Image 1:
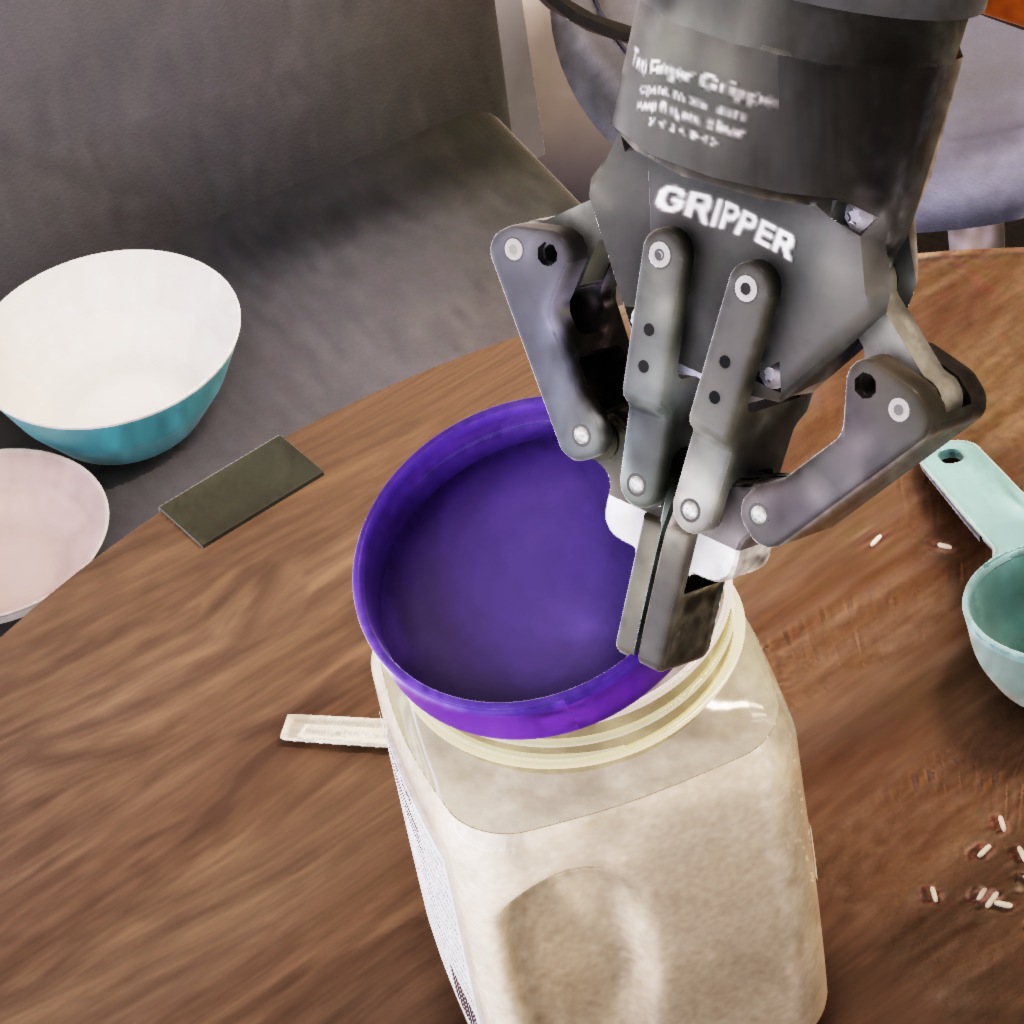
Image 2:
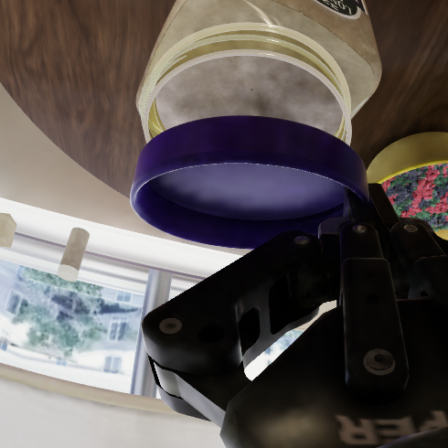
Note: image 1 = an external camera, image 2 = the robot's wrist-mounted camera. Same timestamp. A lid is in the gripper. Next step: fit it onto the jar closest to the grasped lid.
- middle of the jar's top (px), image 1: (562,598)
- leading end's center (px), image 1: (545,583)
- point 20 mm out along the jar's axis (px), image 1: (552,542)
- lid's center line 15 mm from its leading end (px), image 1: (528,551)
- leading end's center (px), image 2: (252,177)
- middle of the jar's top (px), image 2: (245,139)
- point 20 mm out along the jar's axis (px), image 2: (241,176)
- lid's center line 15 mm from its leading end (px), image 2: (250,212)
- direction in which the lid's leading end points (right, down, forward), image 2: [0.00, -0.92, 0.40]
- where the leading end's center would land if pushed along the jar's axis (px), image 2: (254,153)
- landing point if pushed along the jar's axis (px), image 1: (552,621)
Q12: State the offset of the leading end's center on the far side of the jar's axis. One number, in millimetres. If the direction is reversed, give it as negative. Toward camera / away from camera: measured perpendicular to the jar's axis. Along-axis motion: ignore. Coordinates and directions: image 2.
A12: 8
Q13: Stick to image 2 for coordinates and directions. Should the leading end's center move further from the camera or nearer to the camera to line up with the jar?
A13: nearer
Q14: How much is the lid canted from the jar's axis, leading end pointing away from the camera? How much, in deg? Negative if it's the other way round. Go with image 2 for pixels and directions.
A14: -14.2
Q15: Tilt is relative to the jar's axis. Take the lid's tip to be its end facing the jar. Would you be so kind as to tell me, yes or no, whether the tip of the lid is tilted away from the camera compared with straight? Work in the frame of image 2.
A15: No
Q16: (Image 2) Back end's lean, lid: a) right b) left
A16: a
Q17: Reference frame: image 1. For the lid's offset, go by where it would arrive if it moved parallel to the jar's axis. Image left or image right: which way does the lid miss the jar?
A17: Image left
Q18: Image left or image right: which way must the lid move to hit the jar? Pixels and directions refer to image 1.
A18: Image right
